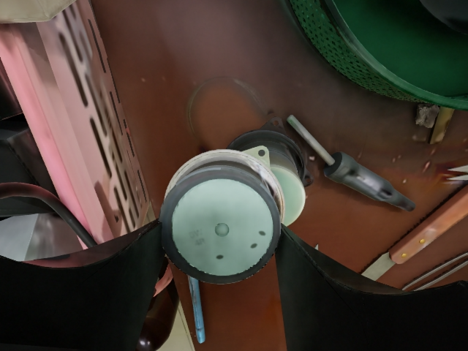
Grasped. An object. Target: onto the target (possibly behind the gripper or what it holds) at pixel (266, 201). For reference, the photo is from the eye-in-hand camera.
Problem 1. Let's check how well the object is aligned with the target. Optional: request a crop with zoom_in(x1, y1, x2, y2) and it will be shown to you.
zoom_in(100, 50, 390, 340)
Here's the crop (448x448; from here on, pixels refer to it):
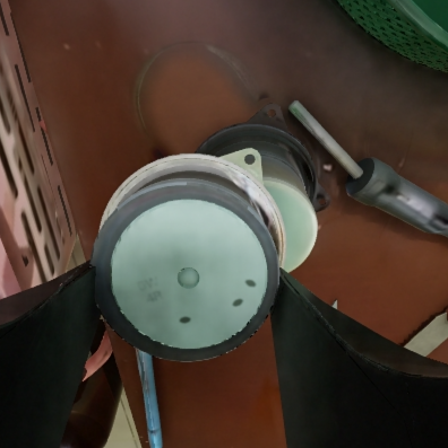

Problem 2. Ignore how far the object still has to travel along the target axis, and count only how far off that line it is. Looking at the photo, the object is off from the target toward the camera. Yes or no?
Yes

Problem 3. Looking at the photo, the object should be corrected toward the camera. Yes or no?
No

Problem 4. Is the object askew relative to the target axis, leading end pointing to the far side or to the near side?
far side

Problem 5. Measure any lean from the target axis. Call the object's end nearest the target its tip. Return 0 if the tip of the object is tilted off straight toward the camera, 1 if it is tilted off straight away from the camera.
1

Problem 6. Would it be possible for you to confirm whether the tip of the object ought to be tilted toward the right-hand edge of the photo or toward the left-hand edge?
It ought to be tilted toward the right-hand edge.

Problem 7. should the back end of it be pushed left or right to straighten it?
left

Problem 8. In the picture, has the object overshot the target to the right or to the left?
It has overshot to the left.

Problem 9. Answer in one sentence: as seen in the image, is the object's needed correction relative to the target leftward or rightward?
Its needed correction is rightward.
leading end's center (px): (192, 244)
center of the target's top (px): (258, 234)
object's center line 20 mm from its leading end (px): (190, 261)
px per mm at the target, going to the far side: 1.8
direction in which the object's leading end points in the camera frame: [0.01, -0.18, 0.98]
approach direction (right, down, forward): [0.03, -0.42, 0.91]
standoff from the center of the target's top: 20.7 mm
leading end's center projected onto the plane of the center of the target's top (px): (195, 220)
